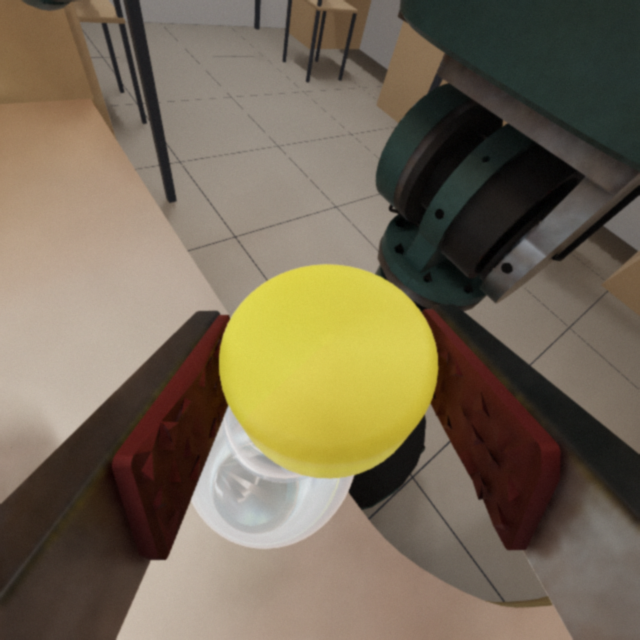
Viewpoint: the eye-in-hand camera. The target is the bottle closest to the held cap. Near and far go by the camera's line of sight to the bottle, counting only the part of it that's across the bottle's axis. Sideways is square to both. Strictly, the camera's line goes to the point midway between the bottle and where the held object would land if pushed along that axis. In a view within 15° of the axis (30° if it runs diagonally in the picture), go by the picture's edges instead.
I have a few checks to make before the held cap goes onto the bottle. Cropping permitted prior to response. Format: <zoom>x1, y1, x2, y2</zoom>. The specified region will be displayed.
<zoom>150, 250, 440, 540</zoom>
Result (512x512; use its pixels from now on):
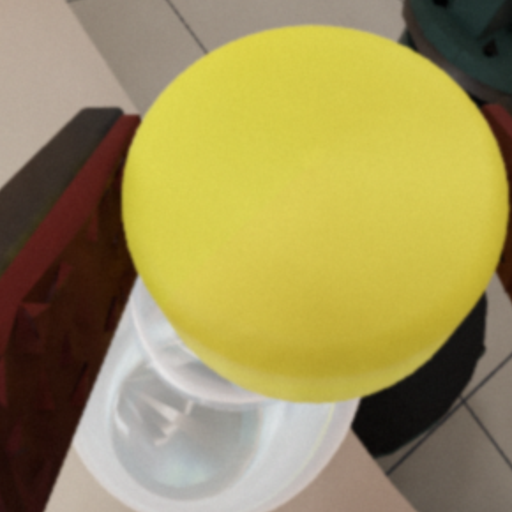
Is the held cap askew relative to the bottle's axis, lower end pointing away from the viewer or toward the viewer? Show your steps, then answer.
If it were straight, the held cap would be seen about 27° from end-on
It's seen about 22° from end-on
Its top leans 27 - 22 = 5° toward the viewer, so its lower end points away from the viewer
Final answer: away
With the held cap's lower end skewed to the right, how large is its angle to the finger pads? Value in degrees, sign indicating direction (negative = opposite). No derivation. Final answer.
-1
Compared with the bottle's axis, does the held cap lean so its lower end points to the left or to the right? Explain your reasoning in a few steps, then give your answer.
Lower end at (312, 226)
10 mm back along its center line: (313, 191)
If it were straight, that would be at (332, 191)
The difference has a component of 17.1 px to the left
At about 9.01 px/mm, that's 17.1 / 9.01 = 1.9 mm
Its top leans asin(1.9 / 10) = 11° that way, so its lower end points to the right
Final answer: right
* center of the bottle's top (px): (254, 254)
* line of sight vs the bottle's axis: 22 degrees
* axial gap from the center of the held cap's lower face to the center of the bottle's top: 16.8 mm
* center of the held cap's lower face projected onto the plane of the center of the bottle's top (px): (287, 270)
